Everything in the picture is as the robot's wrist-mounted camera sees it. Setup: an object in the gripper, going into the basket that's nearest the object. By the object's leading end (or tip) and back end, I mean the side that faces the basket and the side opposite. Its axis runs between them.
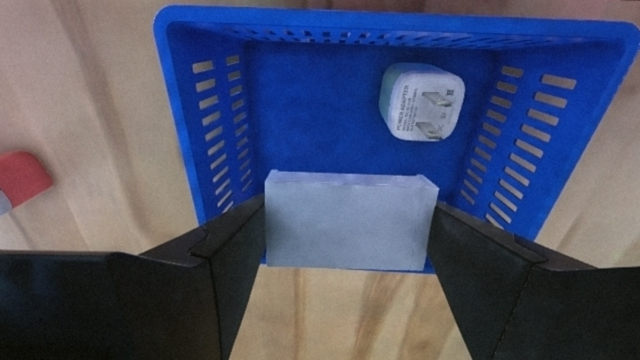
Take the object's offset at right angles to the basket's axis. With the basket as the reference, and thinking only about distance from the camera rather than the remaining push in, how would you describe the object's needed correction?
Closer to the camera
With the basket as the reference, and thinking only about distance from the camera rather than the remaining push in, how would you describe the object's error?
Further from the camera than the target
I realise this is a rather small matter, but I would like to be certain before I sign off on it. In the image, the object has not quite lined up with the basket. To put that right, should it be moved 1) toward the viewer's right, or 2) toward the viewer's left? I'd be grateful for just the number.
1
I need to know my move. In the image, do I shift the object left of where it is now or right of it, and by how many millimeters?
Right of it, 13.0 mm
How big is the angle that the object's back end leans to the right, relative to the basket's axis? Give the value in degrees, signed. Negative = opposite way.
6
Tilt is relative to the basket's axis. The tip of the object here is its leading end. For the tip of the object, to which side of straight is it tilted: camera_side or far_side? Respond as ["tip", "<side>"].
["tip", "far_side"]
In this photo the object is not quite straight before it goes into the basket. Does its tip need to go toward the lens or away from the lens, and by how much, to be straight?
Toward the lens, 10°
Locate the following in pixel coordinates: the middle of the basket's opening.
(372, 173)
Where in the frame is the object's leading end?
(344, 211)
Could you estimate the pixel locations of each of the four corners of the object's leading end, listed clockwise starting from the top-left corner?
(271, 169), (423, 174), (410, 249), (272, 245)
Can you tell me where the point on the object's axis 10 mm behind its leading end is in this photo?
(347, 223)
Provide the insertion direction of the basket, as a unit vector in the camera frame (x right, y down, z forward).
[0.04, -0.49, 0.87]
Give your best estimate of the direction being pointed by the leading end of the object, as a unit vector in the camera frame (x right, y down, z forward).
[-0.02, -0.32, 0.95]
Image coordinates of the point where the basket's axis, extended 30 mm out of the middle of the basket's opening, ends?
(384, 220)
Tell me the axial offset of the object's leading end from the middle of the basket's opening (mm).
7.3 mm
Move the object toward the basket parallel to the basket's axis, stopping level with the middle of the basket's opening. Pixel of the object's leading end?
(344, 201)
